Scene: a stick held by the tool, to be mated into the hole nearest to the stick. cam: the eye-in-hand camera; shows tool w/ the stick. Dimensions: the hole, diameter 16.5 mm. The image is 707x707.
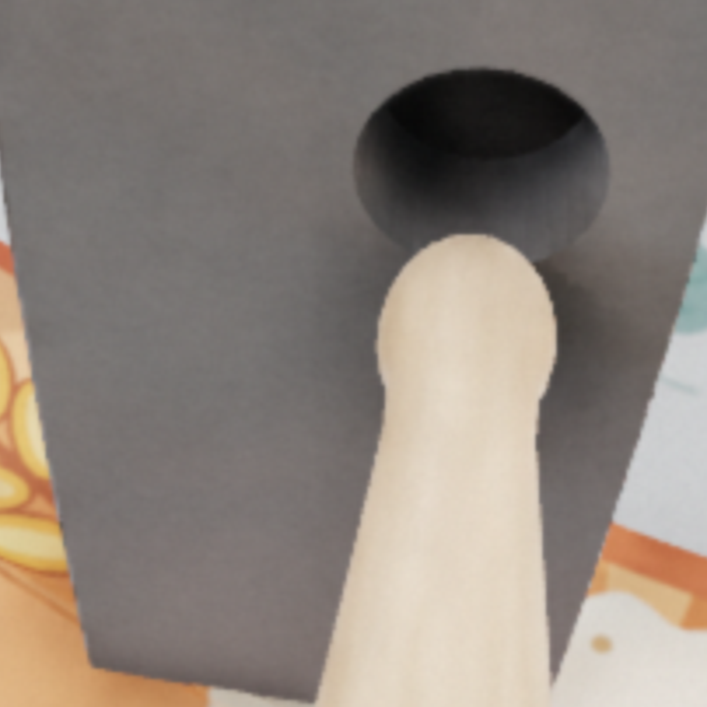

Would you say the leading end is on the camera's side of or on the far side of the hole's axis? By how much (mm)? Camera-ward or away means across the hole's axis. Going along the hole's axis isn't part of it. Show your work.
Leading end at (473, 251), hole at (481, 175)
Gap along the axis ≈ 0.9 mm
Pushed straight in, it lands at (474, 242)
Its miss has a component of 66.9 px away from the camera
Scale that way ≈ 11.68 px/mm
Offset = 66.9 / 11.68 = 5.7 mm
Answer: 5.7 mm to the far side
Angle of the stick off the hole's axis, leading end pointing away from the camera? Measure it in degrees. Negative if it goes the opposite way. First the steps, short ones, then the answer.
If it were straight, the stick would be seen about 42° from end-on
It's seen about 49° from end-on
Its back end leans 49 - 42 = 7° away from the camera, so its leading end points towards the camera
Answer: -7
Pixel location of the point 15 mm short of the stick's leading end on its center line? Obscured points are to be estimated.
(458, 443)
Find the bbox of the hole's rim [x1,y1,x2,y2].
[352, 68, 610, 270]
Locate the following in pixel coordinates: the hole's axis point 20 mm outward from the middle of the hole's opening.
(467, 412)
